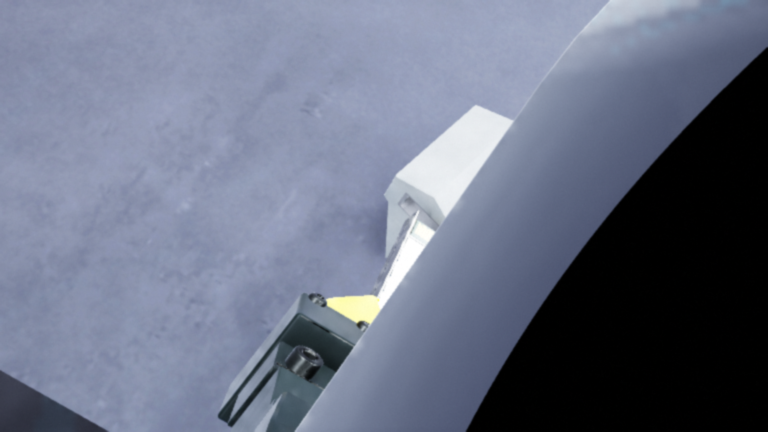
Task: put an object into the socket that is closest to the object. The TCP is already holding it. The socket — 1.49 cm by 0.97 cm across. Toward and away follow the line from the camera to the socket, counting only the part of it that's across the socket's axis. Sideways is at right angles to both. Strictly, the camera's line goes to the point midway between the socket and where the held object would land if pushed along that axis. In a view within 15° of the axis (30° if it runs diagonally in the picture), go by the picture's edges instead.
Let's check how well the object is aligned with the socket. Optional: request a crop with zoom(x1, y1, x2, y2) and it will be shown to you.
zoom(360, 150, 500, 290)
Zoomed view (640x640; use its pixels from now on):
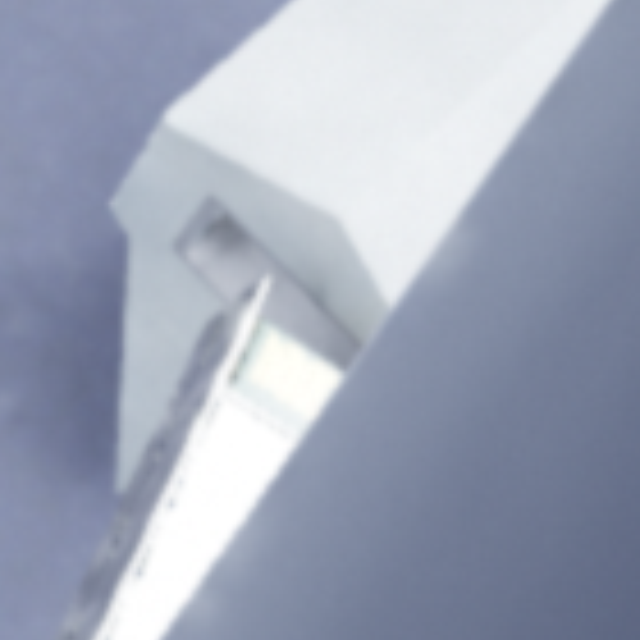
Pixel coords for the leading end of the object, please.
[319, 342]
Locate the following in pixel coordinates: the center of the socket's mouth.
[271, 302]
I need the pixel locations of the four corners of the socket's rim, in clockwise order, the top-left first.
[216, 204], [364, 352], [323, 396], [182, 253]
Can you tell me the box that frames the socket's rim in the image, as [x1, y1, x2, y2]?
[182, 204, 364, 396]
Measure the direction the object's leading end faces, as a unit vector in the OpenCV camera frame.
[0.38, -0.75, 0.55]
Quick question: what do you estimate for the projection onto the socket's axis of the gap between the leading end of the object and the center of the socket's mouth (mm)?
3.3 mm
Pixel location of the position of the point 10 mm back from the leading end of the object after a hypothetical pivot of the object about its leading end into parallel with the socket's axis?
[223, 434]
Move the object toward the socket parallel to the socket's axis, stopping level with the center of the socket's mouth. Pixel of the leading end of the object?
[349, 312]
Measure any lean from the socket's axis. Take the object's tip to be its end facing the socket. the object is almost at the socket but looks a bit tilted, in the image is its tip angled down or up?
its tip is angled up.
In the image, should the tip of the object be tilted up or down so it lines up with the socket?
down
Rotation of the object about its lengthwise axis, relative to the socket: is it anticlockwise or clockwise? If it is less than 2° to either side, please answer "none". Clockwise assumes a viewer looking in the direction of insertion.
Clockwise
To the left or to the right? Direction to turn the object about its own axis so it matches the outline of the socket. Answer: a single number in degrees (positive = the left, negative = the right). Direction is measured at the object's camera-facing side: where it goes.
8
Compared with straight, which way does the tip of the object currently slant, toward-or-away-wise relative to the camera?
Away from the camera
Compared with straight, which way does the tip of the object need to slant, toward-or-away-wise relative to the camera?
Toward the camera
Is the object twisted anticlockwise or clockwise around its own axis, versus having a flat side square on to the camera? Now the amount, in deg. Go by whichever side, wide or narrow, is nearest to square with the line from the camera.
Clockwise, 17°
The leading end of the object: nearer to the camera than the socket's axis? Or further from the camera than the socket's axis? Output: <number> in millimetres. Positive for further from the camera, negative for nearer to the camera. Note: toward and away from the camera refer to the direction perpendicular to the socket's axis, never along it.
-7.8
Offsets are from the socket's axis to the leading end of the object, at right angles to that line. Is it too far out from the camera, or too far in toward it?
Too far in toward the camera, 7.8 mm.
